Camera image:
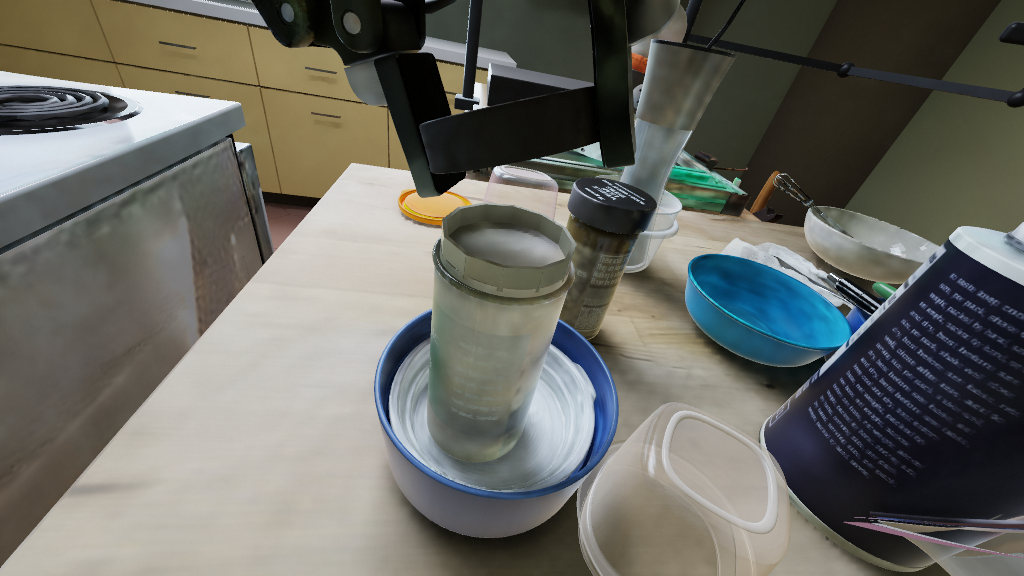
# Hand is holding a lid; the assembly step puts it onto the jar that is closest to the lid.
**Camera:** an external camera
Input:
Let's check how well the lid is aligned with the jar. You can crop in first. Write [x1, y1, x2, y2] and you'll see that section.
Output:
[390, 10, 660, 280]
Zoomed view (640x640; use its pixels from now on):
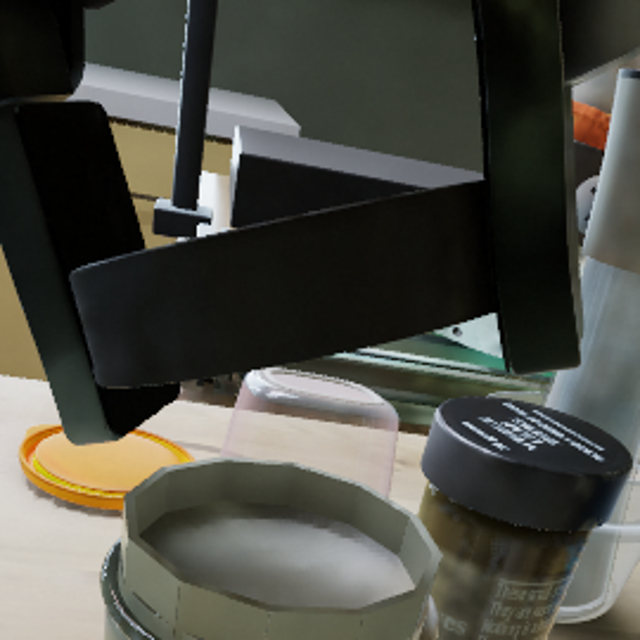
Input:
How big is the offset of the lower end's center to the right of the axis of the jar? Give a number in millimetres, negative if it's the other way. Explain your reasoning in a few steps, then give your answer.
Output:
Lower end at (304, 339), jar at (283, 524)
Gap along the axis ≈ 25.1 mm
Pushed straight on, it lands at (270, 525)
Its miss has a component of 12.9 px to the left
Scale that way ≈ 7.33 px/mm
Offset = 12.9 / 7.33 = 1.8 mm
Answer: -1.8
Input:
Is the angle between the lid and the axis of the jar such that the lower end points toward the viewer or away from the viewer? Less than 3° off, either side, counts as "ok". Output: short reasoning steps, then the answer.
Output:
If it were straight, the lid would be seen about 75° from end-on
It's seen about 86° from end-on
Its top leans 86 - 75 = 11° away from the viewer, so its lower end points toward the viewer
Answer: toward
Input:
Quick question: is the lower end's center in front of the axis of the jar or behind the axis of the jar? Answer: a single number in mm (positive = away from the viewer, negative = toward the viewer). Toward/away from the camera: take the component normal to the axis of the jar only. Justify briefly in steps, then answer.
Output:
Lower end at (304, 339), jar at (283, 524)
Gap along the axis ≈ 25.1 mm
Pushed straight on, it lands at (270, 525)
Its miss has a component of 2.8 px toward the viewer
Scale that way ≈ 3.35 px/mm
Offset = 2.8 / 3.35 = 0.8 mm
Answer: -0.8
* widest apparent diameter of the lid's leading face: 430 px
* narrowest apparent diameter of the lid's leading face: 36 px
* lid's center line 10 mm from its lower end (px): (288, 248)
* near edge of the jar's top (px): (269, 609)
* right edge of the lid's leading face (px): (516, 297)
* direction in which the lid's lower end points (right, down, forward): [0.19, 0.89, 0.41]
